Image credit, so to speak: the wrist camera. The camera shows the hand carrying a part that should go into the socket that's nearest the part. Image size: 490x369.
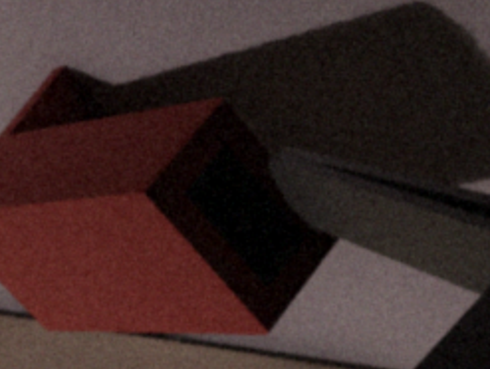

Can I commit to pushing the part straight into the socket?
No. Tilt the part's tail end 10° toward the top of the picture and 13° to the far side, pivoting on its leading end. Roll it 9° counterclockwise, as seen from its tail end. Shift the part 3 mm toward the bottom of the picture and 3 mm to the near side. Then slide it straight in.
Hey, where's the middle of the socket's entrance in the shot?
(246, 216)
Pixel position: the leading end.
(288, 182)
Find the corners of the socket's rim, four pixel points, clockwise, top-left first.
(229, 155), (296, 234), (264, 276), (195, 197)
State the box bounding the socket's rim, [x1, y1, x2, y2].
[195, 155, 296, 276]
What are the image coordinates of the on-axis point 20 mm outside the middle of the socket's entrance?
(373, 206)
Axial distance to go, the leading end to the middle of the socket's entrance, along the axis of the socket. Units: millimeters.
3 mm
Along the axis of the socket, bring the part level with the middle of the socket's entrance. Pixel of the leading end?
(268, 184)
